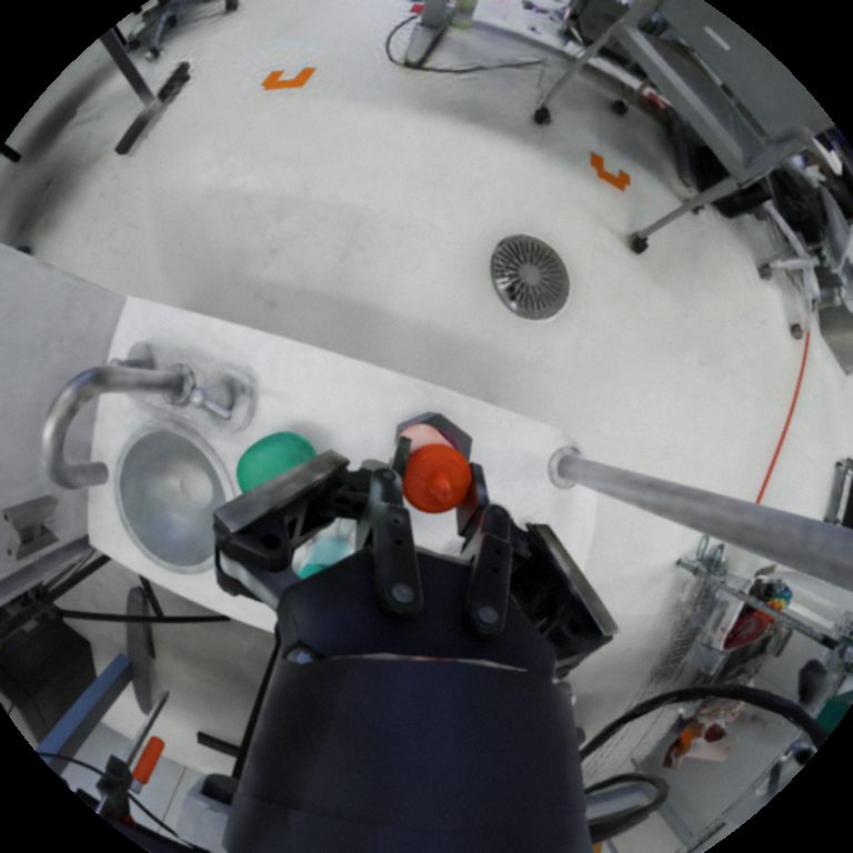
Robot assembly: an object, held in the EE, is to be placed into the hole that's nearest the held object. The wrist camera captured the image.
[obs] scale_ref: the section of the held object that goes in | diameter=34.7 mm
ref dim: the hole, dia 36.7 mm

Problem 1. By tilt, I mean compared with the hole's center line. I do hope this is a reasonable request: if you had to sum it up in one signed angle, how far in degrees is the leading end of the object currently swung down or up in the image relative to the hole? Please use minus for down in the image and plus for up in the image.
+4°

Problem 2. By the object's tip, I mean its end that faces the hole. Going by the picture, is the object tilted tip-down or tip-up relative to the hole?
tip-up

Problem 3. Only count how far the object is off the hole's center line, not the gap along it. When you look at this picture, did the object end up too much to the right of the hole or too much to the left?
left

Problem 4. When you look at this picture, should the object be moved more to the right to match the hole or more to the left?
right

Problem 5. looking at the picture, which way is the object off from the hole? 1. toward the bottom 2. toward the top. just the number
2

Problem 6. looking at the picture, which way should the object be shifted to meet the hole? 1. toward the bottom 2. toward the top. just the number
1
